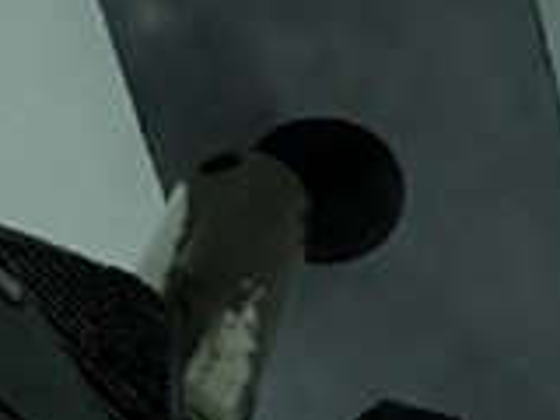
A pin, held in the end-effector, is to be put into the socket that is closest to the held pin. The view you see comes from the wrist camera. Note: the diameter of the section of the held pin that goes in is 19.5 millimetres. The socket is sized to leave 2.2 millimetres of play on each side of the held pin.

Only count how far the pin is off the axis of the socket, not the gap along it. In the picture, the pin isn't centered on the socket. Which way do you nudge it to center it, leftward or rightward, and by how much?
Rightward, 10.5 mm
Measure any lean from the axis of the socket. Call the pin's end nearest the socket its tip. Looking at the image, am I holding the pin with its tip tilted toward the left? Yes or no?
No
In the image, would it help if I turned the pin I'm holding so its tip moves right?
No
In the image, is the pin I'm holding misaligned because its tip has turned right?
Yes
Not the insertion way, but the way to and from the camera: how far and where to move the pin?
3.1 mm farther from the camera
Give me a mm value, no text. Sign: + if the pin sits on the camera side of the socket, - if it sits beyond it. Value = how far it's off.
3.1
